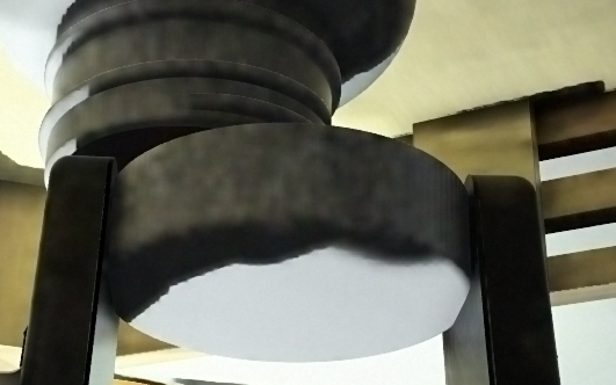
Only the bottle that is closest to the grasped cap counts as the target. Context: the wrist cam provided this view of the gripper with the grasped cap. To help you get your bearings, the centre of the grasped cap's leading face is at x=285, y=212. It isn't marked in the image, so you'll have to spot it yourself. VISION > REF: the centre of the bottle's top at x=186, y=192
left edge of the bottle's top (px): x=43, y=188
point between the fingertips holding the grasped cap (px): x=285, y=204
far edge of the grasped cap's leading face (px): x=277, y=282
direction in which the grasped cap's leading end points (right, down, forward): [0.06, -0.90, 0.42]
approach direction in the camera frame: [0.06, -0.90, 0.42]
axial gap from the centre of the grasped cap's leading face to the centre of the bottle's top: 6.6 mm
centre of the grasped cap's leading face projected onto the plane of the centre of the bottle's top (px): x=286, y=161
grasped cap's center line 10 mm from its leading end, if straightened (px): x=284, y=293
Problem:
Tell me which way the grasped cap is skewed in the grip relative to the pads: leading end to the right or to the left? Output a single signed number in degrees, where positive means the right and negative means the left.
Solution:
0
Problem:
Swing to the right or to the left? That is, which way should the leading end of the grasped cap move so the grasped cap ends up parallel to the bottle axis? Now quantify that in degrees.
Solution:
0 degrees
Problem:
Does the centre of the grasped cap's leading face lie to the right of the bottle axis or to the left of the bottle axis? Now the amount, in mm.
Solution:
11.7 mm right
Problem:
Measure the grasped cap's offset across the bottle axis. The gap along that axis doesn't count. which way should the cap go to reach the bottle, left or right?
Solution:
left
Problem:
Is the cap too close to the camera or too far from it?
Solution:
Too close
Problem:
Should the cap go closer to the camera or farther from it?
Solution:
Farther
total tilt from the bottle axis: 0 degrees
